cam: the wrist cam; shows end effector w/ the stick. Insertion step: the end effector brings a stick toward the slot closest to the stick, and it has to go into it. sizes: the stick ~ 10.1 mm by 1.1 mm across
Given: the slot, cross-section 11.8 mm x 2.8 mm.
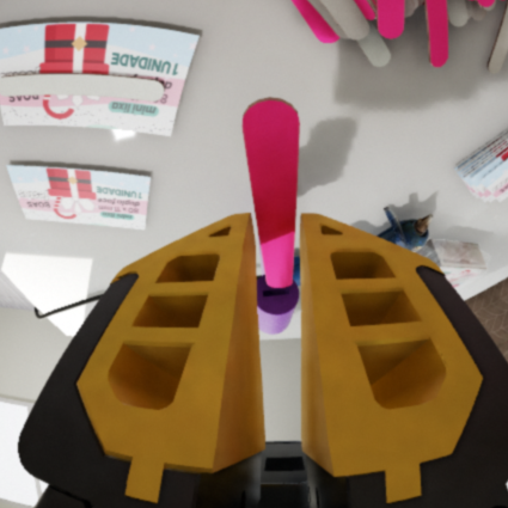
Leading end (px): [279, 286]
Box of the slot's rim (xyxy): [262, 288, 289, 296]
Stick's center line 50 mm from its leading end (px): [275, 211]
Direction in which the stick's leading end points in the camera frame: [0.01, 0.43, 0.90]
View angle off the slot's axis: 22°
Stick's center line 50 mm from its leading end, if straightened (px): [294, 208]
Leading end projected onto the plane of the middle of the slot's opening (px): [278, 296]
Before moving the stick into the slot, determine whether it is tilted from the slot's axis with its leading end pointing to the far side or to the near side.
Far side
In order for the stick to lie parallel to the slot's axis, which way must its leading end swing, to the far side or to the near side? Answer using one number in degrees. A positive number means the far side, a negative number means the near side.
-2
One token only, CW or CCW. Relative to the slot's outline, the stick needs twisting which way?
CCW
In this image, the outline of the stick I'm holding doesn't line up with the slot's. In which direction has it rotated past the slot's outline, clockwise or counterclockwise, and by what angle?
Clockwise, 6°.
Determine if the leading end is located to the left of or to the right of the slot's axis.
Right
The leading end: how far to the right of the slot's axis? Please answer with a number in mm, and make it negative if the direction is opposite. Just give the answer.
1.1
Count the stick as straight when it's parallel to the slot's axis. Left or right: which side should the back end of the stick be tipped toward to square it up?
Right
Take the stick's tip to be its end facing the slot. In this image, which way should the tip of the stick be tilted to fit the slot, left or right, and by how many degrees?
Left, 5 degrees
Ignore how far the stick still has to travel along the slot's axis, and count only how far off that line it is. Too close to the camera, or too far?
Too close.
